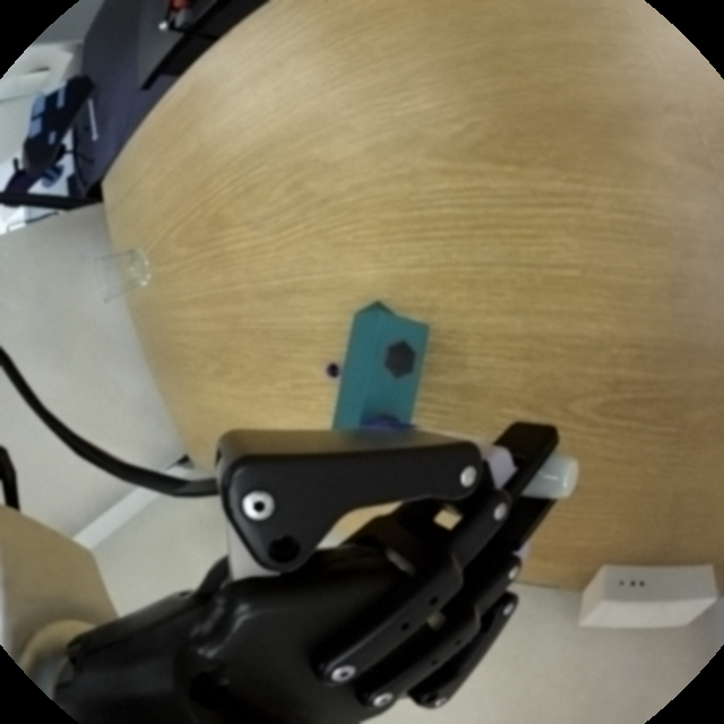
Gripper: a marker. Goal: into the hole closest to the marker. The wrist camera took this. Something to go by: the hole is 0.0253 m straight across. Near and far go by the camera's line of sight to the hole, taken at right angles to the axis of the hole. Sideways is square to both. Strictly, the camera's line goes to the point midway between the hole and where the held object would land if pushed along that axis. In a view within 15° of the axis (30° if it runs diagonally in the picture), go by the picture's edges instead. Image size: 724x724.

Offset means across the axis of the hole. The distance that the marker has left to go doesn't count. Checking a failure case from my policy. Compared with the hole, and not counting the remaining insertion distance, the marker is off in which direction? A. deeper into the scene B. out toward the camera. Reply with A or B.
B
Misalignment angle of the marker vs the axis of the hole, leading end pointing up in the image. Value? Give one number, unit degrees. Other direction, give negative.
-9
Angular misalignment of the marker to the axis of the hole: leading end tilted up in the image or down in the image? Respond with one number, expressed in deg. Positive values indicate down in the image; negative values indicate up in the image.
9
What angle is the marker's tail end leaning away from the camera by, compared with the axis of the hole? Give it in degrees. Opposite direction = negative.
2
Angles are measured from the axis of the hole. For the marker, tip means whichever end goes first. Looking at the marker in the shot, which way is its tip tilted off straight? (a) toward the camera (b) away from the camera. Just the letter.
a
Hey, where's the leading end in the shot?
[367, 432]
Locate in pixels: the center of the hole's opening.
[385, 433]
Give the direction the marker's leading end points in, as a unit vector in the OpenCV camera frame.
[-0.54, 0.04, 0.84]
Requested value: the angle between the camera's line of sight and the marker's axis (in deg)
35°
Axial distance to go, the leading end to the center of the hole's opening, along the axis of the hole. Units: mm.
1.7 mm
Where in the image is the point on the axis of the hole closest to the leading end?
[386, 433]
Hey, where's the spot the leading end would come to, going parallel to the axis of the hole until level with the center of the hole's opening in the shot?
[366, 432]
